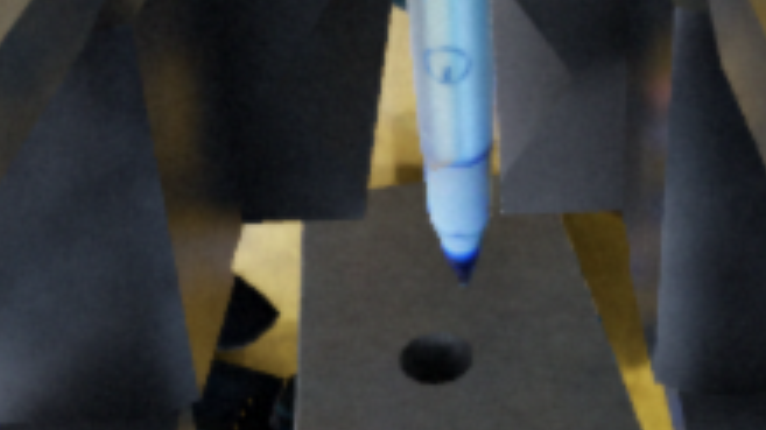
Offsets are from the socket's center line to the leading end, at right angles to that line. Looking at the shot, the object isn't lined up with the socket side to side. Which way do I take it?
Left

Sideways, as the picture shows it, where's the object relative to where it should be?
Too far right

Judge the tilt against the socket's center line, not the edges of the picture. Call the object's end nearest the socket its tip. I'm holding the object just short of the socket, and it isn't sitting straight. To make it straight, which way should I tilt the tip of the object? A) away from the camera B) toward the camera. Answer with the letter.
B
